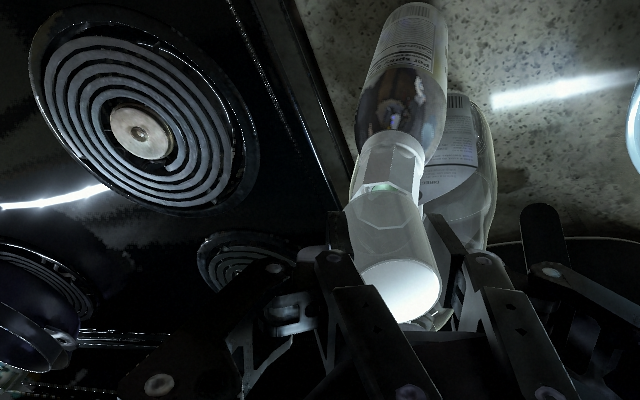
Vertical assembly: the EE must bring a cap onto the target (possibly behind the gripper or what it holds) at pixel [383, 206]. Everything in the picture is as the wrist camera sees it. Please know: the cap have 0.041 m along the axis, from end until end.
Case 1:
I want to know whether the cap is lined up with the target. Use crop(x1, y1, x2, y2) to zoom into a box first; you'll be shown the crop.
crop(300, 150, 490, 340)
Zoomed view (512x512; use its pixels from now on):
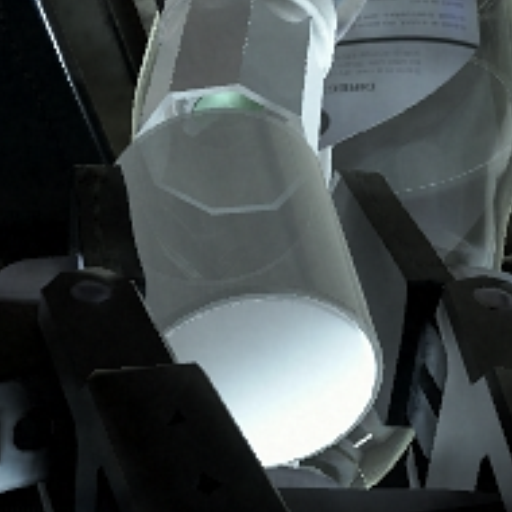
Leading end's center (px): [213, 201]
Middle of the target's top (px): [224, 152]
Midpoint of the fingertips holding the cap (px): [218, 226]
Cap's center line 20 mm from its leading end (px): [232, 283]
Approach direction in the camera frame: [0.23, -0.66, 0.72]
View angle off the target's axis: 43°
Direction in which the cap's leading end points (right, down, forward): [-0.02, -0.55, 0.84]
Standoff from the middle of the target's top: 10.0 mm
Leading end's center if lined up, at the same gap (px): [216, 194]

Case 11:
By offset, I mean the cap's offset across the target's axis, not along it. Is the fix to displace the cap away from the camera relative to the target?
No

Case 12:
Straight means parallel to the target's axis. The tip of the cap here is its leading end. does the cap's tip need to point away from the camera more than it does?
no
